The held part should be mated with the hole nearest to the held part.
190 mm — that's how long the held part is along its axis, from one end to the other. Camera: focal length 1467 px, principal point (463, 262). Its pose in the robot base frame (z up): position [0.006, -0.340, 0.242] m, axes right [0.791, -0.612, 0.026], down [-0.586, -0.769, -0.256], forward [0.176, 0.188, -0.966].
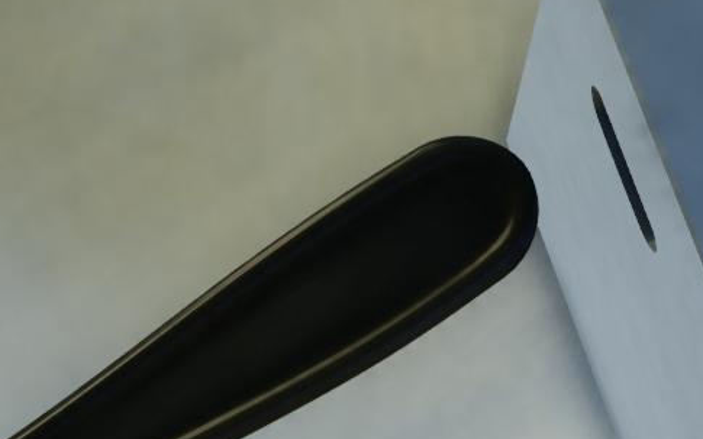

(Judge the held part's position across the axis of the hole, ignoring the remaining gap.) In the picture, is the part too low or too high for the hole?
It's too high in the picture.
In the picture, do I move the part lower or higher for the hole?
Move it lower in the picture.
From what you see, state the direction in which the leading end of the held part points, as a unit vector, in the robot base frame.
[0.99, -0.07, 0.10]
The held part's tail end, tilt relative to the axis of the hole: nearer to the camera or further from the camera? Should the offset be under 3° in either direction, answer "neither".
neither
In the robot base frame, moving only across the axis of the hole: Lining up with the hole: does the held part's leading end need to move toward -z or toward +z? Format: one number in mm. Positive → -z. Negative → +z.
-1.4
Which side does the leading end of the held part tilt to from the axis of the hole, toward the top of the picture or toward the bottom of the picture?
up
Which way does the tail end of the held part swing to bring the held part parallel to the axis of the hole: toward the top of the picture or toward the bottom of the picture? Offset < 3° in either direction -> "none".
up
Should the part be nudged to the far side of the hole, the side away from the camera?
No
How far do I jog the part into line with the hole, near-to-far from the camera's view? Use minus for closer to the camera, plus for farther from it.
-2.6 mm
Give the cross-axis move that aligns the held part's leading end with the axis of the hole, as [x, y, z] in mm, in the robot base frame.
[-1.4, -4.2, 1.4]
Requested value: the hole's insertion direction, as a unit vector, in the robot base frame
[0.95, -0.31, 0.00]
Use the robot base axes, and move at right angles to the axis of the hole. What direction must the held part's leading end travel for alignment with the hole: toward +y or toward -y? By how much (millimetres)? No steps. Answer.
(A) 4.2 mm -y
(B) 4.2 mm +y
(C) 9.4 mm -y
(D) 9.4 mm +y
A
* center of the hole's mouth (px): (622, 169)
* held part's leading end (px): (525, 167)
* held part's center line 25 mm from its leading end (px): (354, 281)
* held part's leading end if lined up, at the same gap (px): (539, 197)
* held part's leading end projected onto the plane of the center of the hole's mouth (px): (608, 140)
